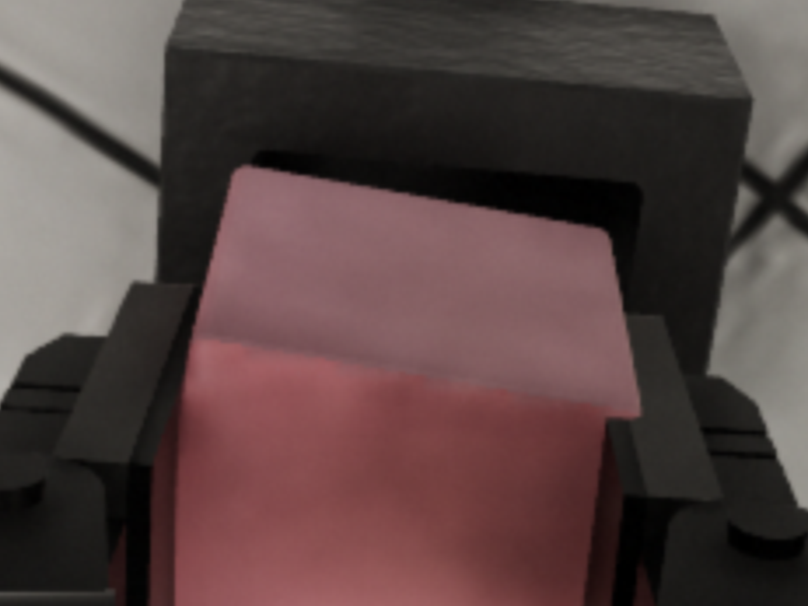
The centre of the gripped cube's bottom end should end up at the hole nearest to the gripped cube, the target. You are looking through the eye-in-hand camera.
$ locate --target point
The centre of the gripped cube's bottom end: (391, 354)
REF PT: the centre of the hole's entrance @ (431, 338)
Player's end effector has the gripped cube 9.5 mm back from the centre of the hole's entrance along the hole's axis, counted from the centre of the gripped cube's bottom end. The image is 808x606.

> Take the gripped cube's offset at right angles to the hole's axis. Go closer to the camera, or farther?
Farther.
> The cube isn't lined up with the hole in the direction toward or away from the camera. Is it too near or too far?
Too near
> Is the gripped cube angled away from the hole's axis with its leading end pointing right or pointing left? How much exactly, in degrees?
0°
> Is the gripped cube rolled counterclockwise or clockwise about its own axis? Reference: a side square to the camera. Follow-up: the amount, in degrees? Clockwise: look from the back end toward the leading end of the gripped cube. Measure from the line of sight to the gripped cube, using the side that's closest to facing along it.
Clockwise, 8°
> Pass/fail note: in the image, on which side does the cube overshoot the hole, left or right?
Left
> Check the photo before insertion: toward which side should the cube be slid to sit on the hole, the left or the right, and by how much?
The right, 3.6 mm
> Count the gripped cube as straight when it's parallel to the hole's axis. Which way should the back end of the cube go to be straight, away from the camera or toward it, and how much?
Toward the camera, 2 degrees.
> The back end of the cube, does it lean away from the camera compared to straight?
Yes
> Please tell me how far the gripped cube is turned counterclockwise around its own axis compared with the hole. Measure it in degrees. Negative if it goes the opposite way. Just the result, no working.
-5
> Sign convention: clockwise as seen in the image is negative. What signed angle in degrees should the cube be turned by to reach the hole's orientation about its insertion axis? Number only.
5
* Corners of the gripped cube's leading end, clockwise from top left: (235, 159), (611, 226), (534, 533), (184, 475)
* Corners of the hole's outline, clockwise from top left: (252, 148), (645, 183), (596, 513), (231, 483)
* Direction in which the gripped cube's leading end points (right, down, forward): [0.00, -0.42, 0.91]
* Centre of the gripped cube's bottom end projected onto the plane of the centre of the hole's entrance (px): (393, 309)
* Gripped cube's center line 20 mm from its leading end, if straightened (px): (387, 467)
